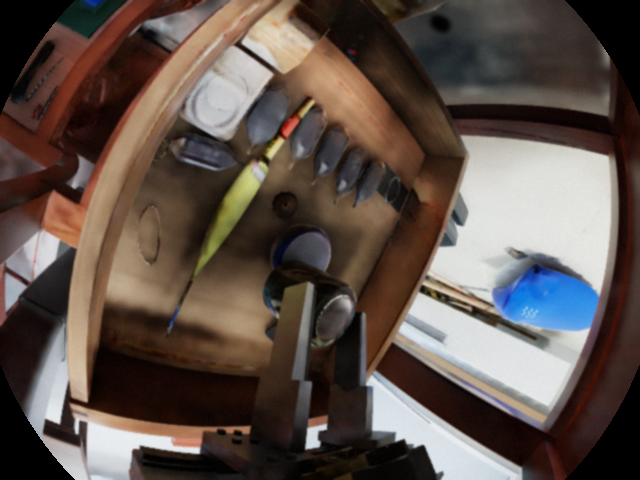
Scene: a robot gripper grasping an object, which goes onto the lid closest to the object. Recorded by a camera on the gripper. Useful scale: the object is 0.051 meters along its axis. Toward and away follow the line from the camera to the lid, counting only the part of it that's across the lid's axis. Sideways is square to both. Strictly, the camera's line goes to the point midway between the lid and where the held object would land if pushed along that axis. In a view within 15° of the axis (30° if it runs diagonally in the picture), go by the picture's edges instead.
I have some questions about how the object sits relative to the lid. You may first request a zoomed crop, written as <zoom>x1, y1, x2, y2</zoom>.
<zoom>180, 180, 380, 380</zoom>
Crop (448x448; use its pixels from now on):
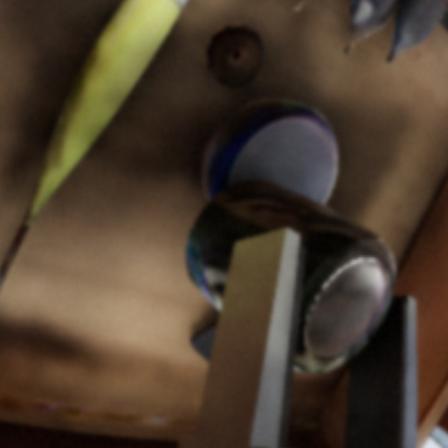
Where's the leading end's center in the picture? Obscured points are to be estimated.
[237, 237]
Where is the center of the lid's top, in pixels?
[283, 176]
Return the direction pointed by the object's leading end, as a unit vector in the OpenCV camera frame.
[-0.62, -0.15, 0.77]
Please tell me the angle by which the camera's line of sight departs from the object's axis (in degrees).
36
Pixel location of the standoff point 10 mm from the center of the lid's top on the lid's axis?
[301, 186]
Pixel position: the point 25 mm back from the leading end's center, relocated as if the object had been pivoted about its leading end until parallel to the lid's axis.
[281, 275]
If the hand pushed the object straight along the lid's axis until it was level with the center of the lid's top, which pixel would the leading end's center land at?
[231, 231]
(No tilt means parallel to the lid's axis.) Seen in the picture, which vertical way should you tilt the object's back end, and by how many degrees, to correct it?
Down, 7°
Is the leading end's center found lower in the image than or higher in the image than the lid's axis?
Lower
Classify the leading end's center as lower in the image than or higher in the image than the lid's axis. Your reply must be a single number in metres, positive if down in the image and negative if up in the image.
0.0235
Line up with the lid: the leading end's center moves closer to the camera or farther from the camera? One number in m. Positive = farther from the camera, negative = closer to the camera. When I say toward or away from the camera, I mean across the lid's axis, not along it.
0.0035
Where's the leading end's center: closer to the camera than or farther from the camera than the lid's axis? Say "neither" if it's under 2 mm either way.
Closer
